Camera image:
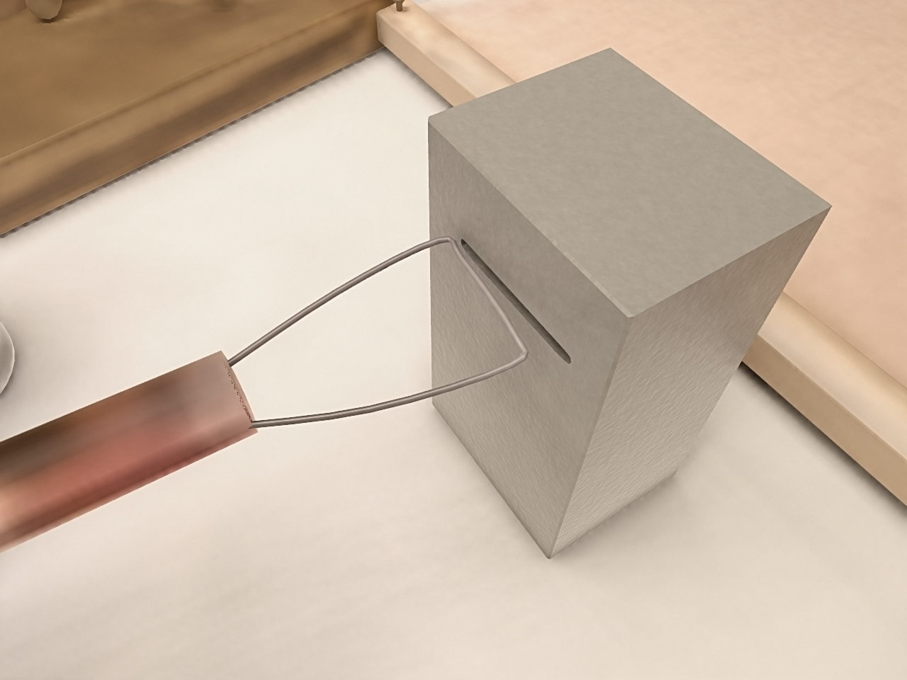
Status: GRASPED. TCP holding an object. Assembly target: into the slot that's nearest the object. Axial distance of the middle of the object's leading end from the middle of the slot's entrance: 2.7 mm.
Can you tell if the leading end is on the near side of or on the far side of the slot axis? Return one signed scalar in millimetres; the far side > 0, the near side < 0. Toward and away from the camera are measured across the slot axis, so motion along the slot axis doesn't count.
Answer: +1.3
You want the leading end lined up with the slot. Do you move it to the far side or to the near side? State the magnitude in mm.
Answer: near side, 1.3 mm
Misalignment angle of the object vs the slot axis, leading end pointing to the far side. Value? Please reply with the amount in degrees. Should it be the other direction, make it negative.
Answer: -8
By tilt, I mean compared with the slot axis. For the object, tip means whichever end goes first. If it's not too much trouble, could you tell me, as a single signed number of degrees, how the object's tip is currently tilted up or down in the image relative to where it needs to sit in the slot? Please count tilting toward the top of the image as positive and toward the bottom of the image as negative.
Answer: -2°
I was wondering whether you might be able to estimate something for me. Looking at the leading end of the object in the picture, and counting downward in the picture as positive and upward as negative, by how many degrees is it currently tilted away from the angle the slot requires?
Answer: +2°
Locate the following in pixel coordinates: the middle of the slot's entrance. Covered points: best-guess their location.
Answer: [512, 298]
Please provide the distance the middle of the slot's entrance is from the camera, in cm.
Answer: 14.4 cm
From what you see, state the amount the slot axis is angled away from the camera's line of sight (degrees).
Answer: 64 degrees
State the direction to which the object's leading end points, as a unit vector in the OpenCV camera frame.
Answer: [0.89, -0.41, 0.21]
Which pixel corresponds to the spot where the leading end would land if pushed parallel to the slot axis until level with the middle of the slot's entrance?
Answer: [501, 284]
